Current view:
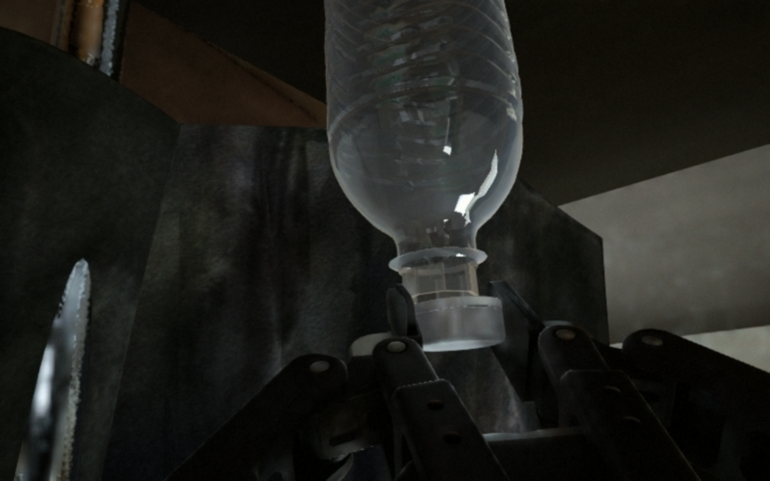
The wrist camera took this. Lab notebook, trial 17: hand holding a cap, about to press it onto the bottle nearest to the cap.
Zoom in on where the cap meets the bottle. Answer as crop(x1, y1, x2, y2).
crop(380, 220, 530, 370)
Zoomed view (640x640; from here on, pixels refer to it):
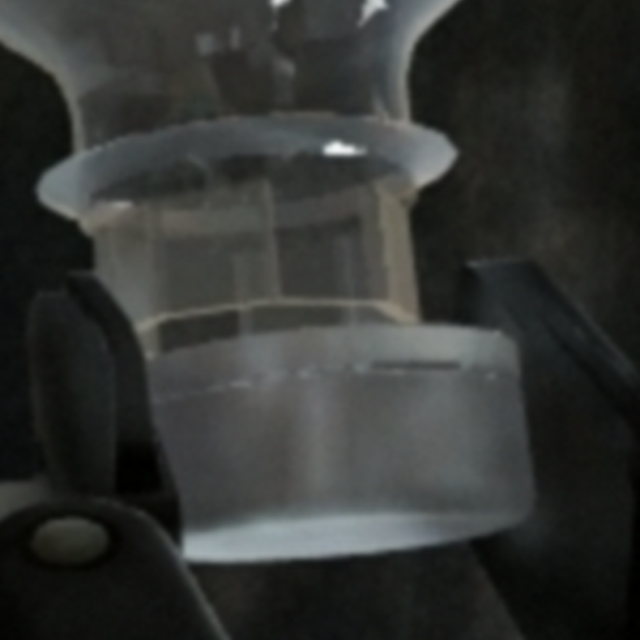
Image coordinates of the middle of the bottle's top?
(262, 332)
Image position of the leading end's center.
(313, 365)
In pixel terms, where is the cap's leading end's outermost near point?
(311, 326)
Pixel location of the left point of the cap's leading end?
(114, 383)
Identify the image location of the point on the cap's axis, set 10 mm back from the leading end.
(328, 507)
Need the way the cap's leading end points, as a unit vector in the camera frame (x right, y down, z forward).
[-0.07, -0.95, 0.31]
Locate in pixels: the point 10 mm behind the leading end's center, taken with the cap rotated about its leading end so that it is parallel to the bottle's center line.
(328, 507)
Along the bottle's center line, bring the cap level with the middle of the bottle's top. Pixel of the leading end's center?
(308, 320)
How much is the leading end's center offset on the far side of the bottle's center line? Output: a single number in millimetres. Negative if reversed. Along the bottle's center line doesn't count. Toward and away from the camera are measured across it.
-2.8
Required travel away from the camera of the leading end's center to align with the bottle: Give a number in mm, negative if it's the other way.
2.8
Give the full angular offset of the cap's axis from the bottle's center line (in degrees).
0
